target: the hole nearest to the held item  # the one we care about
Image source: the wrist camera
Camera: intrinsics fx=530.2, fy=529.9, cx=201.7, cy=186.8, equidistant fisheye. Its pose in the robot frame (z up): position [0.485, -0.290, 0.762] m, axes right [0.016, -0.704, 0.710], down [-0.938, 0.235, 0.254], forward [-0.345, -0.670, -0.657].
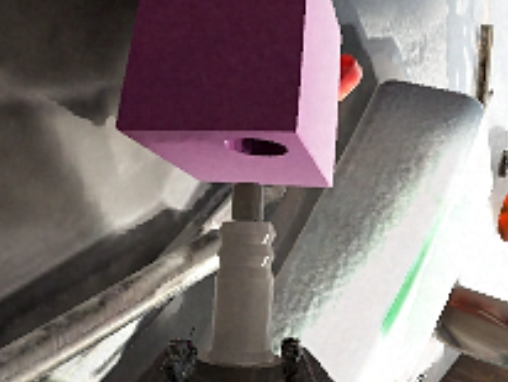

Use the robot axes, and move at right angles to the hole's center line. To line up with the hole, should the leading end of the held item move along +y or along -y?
-y

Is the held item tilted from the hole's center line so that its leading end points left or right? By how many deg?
left, 4°

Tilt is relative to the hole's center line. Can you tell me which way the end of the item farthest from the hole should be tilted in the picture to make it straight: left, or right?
Left

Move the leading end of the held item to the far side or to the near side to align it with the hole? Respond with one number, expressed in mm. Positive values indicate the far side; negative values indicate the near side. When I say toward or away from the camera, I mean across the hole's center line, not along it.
1.6

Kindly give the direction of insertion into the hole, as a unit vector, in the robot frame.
[0.85, -0.44, -0.28]

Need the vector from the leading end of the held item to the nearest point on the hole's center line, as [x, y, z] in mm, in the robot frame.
[-0.9, -1.5, -0.3]

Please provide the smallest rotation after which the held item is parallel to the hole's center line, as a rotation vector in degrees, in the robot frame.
[-2, 0, -7]

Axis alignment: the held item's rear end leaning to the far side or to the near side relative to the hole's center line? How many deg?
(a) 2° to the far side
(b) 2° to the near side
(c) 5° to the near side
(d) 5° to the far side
d

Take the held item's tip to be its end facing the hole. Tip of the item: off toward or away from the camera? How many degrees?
Toward, 5°

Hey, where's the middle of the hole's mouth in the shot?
(256, 147)

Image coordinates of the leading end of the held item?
(248, 183)

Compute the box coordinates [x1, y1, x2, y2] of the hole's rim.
[224, 138, 288, 156]

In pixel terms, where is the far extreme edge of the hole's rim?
(255, 155)

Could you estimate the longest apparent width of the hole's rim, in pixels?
64 px

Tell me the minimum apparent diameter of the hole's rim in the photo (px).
17 px

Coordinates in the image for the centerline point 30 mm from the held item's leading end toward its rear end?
(240, 347)

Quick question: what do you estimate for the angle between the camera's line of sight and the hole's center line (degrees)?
74°

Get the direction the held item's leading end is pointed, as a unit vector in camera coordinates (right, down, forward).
[0.05, -0.99, 0.10]

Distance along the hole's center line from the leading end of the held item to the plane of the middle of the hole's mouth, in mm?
7.4 mm

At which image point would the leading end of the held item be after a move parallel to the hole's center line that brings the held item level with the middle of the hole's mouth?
(252, 145)

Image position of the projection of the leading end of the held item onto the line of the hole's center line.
(252, 185)

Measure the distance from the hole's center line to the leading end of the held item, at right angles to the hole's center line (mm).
1.7 mm

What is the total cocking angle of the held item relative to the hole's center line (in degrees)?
7°
